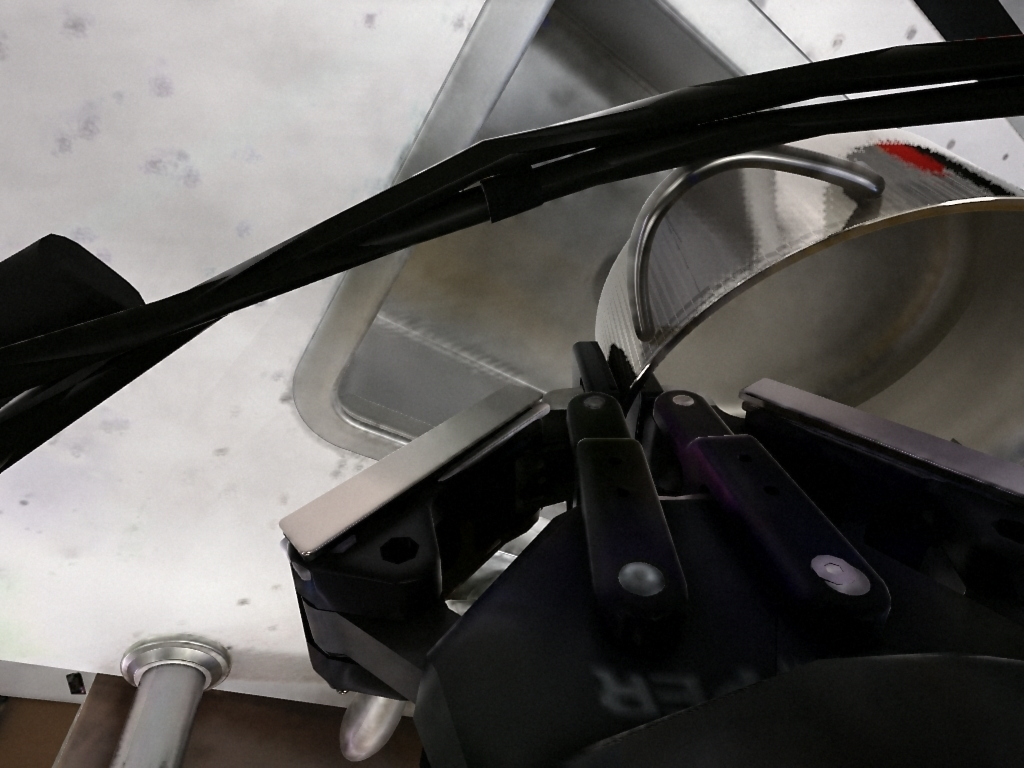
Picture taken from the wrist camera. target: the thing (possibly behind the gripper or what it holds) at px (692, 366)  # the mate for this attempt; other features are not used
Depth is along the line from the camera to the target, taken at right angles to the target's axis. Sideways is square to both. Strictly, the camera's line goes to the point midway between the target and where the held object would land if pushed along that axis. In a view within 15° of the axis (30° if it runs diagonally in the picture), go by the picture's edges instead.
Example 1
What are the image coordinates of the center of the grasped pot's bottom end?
(765, 293)

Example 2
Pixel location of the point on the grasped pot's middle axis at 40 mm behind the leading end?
(818, 375)

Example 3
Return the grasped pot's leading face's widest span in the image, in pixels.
347 px

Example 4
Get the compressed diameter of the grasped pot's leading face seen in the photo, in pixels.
228 px

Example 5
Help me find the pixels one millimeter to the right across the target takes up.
2.7

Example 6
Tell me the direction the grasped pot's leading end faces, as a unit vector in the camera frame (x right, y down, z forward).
[-0.06, -0.70, 0.72]

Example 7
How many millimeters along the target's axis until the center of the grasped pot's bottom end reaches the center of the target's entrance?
9.7 mm

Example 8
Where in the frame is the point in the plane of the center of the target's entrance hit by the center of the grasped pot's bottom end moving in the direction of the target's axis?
(751, 281)

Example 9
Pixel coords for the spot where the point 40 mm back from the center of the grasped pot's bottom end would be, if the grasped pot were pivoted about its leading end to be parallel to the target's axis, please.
(840, 355)

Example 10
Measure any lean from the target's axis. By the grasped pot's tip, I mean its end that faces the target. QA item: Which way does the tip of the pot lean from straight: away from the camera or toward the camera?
The tip leans 2° toward the camera.

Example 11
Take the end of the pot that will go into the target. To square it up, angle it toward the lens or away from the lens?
Away from the lens

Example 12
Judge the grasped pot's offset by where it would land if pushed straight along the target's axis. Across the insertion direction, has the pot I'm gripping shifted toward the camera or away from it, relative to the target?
It has shifted toward the camera.

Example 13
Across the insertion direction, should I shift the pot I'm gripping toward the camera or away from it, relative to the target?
I should shift it away from the camera.

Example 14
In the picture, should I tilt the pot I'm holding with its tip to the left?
Yes

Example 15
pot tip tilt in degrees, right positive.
11
